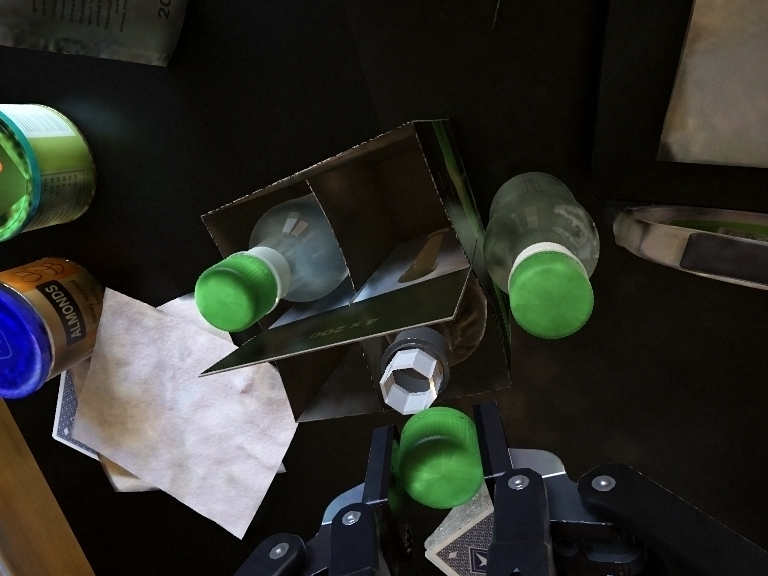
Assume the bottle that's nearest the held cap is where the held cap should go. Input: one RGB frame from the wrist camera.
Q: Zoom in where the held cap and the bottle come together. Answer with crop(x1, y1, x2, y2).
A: crop(340, 330, 580, 570)
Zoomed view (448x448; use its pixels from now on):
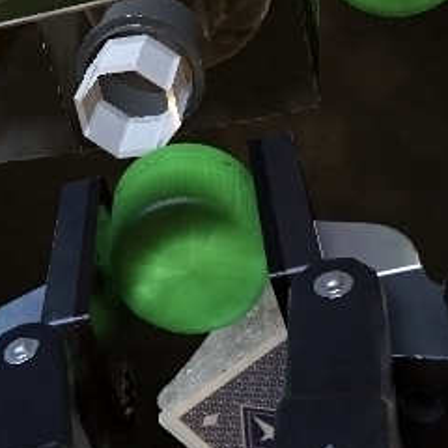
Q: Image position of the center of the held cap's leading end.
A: (187, 209)
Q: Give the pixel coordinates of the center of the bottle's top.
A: (126, 111)
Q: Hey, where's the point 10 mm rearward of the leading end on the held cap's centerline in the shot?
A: (188, 244)
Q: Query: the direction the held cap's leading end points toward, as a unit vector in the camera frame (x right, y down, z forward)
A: [0.08, -0.29, 0.95]
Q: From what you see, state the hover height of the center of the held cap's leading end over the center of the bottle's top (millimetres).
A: 17.5
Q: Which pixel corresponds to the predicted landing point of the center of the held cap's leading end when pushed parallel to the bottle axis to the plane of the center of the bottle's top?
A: (199, 156)
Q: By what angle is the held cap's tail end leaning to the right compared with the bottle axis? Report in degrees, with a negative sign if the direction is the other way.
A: 7
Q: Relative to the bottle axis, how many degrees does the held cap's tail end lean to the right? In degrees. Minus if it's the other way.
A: 7
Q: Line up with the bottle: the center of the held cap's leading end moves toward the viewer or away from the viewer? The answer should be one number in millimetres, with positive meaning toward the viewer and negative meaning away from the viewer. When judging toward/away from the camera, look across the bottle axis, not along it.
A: 4.5
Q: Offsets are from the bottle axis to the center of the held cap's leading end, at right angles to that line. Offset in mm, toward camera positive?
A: -4.5 mm
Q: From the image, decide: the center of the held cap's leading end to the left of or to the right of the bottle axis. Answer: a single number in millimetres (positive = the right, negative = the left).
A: 15.3
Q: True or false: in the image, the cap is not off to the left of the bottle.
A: True
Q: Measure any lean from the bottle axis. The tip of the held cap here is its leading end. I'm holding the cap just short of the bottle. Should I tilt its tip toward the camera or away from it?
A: Toward the camera.
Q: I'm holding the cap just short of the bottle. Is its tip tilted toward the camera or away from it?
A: Away from the camera.
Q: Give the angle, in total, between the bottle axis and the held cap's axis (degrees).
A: 8
